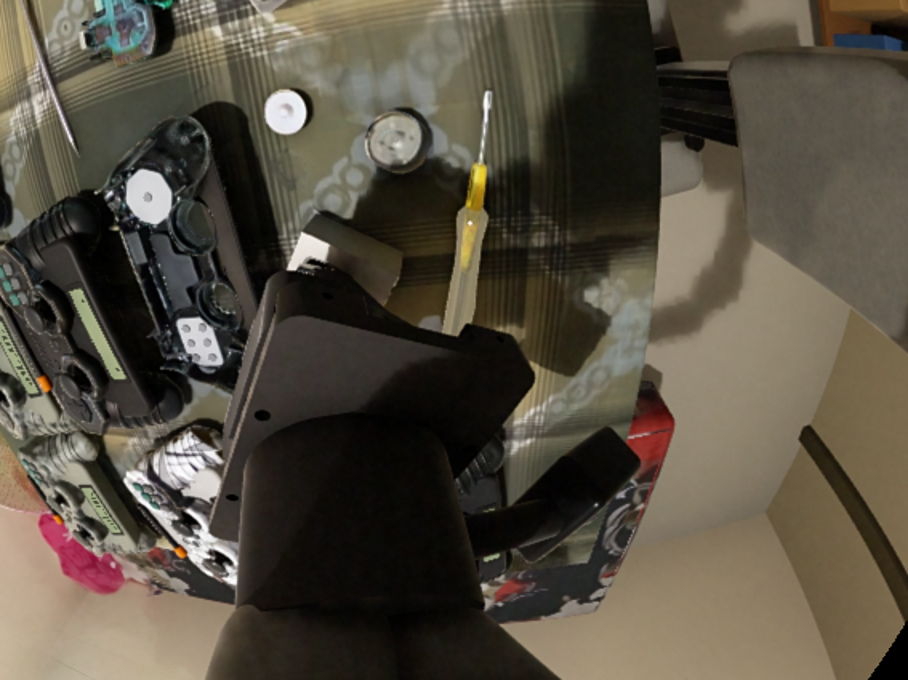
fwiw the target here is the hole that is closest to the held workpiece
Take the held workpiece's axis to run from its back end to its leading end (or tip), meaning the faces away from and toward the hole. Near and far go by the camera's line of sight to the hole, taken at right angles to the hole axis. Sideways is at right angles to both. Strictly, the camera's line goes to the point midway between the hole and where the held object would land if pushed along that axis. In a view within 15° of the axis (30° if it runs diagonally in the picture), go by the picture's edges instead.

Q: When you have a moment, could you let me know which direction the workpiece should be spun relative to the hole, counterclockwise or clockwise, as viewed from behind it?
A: Clockwise
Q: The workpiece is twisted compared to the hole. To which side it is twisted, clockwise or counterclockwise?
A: Counterclockwise
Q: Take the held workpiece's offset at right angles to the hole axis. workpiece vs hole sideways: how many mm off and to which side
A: 3.6 mm, left
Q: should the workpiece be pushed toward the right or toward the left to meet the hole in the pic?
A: toward the right
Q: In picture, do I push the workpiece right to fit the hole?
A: Yes
